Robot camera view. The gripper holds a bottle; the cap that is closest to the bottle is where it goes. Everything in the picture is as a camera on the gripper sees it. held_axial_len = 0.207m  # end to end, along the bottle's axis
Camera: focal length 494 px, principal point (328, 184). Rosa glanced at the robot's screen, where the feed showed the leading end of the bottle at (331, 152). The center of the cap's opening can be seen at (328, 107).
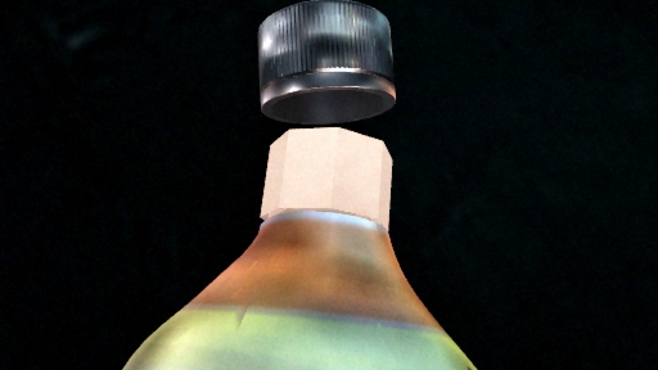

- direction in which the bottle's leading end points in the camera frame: [0.10, -0.95, 0.30]
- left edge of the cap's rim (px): (270, 111)
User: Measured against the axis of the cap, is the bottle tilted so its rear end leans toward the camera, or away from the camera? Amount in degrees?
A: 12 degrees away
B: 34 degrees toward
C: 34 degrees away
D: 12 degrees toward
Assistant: D
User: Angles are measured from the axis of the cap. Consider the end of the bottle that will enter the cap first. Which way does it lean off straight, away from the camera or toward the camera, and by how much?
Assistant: Away from the camera, 12°
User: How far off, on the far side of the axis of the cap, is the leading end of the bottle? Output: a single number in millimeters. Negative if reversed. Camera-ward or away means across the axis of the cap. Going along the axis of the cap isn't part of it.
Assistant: -10.9
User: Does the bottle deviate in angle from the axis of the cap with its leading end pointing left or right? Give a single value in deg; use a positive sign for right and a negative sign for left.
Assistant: 9
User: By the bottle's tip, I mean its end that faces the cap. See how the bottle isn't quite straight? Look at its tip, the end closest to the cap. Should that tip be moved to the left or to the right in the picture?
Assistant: Left
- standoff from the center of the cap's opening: 12.4 mm
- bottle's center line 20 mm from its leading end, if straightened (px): (337, 250)
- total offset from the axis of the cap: 10.9 mm
